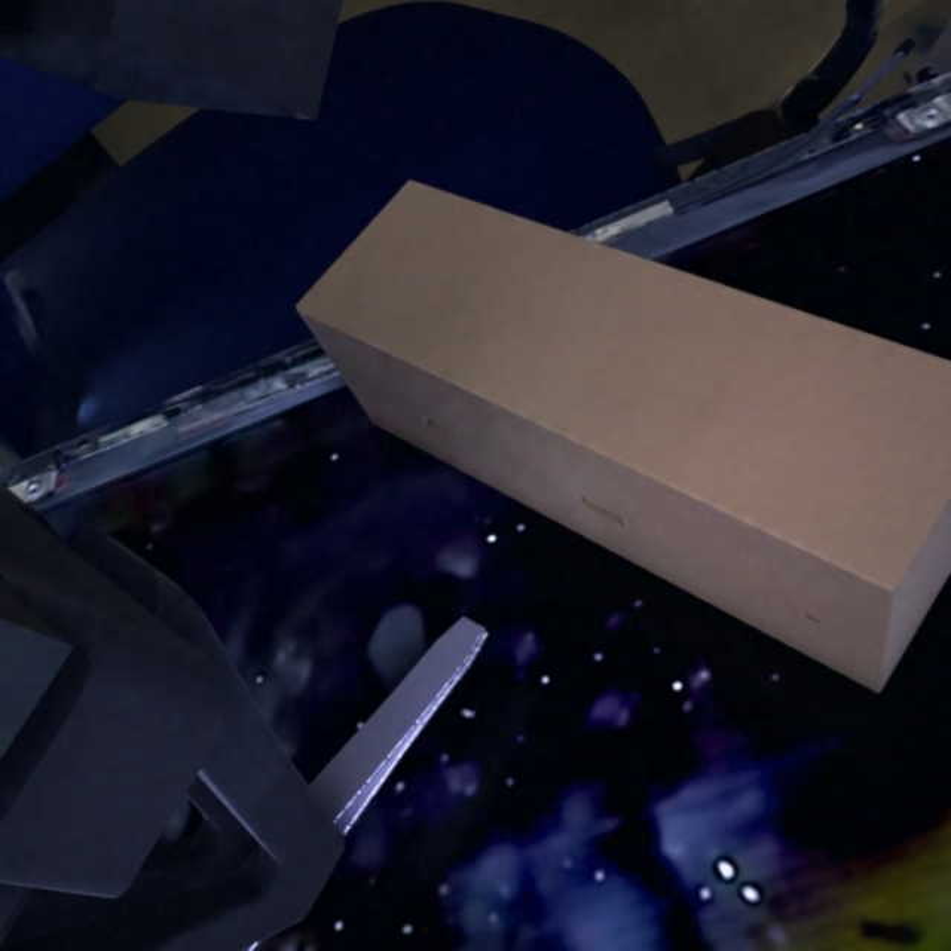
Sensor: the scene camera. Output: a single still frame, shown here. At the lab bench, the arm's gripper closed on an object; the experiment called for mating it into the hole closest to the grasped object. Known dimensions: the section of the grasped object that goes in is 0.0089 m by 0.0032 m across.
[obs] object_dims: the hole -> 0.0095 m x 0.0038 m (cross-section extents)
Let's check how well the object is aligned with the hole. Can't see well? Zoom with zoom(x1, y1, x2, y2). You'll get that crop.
zoom(390, 390, 850, 850)
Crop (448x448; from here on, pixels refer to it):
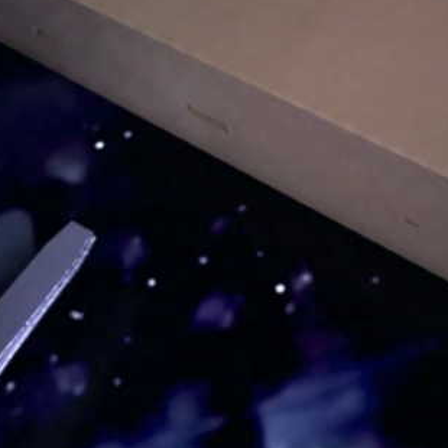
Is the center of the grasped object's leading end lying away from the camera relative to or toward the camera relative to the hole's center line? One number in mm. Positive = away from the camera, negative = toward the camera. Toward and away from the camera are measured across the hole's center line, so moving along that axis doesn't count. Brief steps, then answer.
Leading end at (84, 229), hole at (207, 118)
Gap along the axis ≈ 30.0 mm
Pushed straight in, it lands at (175, 106)
Its miss has a component of 8.6 px away from the camera
Scale that way ≈ 1.63 px/mm
Offset = 8.6 / 1.63 = 5.3 mm
Final answer: 5.3
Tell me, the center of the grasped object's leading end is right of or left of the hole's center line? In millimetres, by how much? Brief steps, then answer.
Leading end at (84, 229), hole at (207, 118)
Gap along the axis ≈ 30.0 mm
Pushed straight in, it lands at (175, 106)
Its miss has a component of 32.9 px left
Scale that way ≈ 5.25 px/mm
Offset = 32.9 / 5.25 = 6.3 mm
Final answer: Left, 6.3 mm
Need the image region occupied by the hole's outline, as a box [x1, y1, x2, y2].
[184, 103, 229, 134]
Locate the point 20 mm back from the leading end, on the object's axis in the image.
(15, 315)
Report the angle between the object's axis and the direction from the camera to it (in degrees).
77°
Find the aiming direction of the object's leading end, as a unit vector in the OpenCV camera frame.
[0.61, -0.71, 0.34]
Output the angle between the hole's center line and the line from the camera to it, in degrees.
72°
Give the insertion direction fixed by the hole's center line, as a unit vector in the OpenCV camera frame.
[0.59, -0.76, 0.27]
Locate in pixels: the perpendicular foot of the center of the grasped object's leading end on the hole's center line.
(114, 246)
